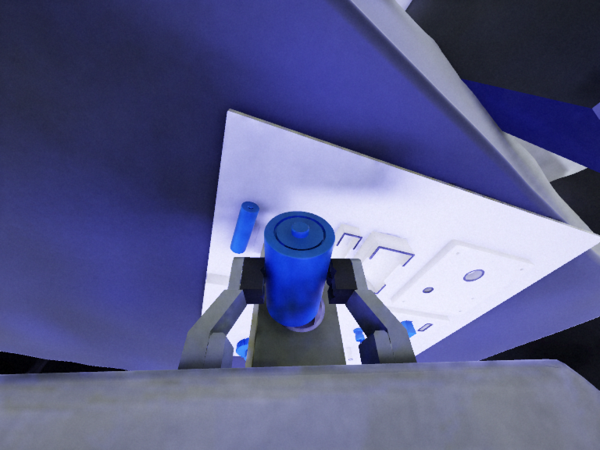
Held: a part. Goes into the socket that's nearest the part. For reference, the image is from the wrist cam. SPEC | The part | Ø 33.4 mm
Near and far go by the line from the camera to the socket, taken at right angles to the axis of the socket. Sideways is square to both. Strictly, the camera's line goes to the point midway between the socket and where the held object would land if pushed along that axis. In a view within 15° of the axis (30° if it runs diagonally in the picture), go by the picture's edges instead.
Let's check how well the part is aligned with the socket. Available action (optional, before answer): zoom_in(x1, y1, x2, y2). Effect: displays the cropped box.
zoom_in(190, 200, 400, 410)
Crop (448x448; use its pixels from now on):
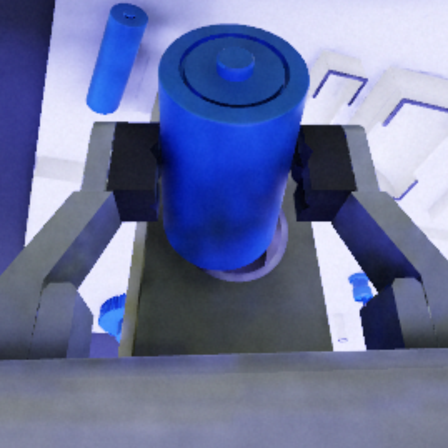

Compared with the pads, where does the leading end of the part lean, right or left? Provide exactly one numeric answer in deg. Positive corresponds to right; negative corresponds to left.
0

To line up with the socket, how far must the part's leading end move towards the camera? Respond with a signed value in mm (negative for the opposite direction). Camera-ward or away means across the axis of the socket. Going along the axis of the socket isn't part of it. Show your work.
Leading end at (220, 216), socket at (230, 218)
Gap along the axis ≈ 11.6 mm
Pushed straight in, it lands at (209, 236)
Its miss has a component of 25.9 px towards the camera
Scale that way ≈ 2.77 px/mm
Offset = 25.9 / 2.77 = 9.4 mm
Answer: -9.4

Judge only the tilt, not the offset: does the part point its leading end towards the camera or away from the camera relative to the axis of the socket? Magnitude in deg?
Away, 5°
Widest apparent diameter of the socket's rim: 112 px
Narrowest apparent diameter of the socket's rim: 95 px
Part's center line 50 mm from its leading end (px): (232, 93)
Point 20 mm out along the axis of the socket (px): (249, 182)
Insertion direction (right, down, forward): [-0.29, 0.74, 0.60]
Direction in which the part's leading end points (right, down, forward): [-0.08, 0.77, 0.63]
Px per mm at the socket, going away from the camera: 2.6
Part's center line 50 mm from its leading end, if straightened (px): (279, 99)
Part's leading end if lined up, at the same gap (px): (241, 198)
